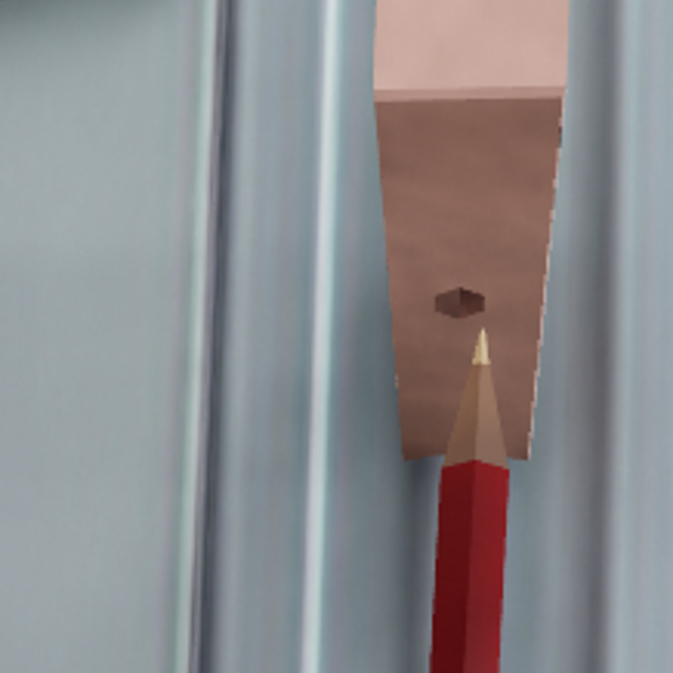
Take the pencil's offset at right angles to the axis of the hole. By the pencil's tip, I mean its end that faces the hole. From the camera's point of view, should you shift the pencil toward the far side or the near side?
The far side
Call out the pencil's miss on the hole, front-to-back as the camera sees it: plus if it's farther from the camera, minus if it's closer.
-16.6 mm
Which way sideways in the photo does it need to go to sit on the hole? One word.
left
